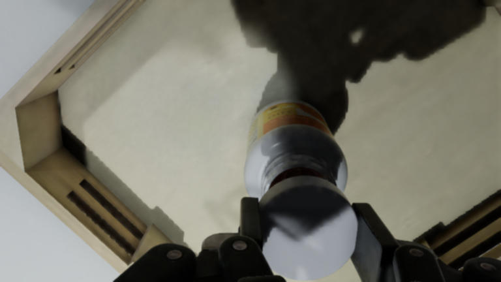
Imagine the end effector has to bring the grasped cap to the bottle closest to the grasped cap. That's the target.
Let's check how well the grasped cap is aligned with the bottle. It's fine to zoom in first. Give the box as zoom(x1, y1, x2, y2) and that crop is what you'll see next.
zoom(170, 82, 370, 282)
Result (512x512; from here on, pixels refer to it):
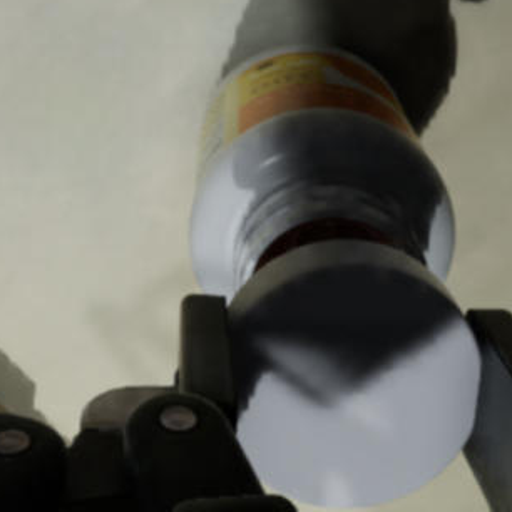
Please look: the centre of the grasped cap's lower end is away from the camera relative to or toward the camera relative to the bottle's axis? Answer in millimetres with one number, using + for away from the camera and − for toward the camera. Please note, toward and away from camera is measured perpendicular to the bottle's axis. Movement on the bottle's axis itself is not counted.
-4.1
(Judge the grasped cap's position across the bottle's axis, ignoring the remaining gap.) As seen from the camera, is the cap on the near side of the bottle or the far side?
near
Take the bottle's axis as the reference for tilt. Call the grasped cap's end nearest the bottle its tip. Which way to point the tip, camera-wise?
Toward the camera.
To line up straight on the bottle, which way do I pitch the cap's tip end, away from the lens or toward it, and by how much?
Toward the lens, 3°
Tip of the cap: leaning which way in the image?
Left
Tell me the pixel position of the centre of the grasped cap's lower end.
x=340, y=359
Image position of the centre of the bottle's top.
x=332, y=295
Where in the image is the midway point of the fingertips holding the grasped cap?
x=339, y=354
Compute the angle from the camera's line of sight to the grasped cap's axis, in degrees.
27°
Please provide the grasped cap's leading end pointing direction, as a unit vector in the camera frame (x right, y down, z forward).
[-0.02, -0.25, 0.97]
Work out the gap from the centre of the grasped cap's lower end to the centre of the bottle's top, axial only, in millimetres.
31.3 mm
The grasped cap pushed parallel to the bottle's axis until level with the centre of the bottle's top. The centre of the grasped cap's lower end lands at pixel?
x=324, y=276
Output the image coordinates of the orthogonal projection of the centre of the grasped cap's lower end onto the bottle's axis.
x=349, y=380
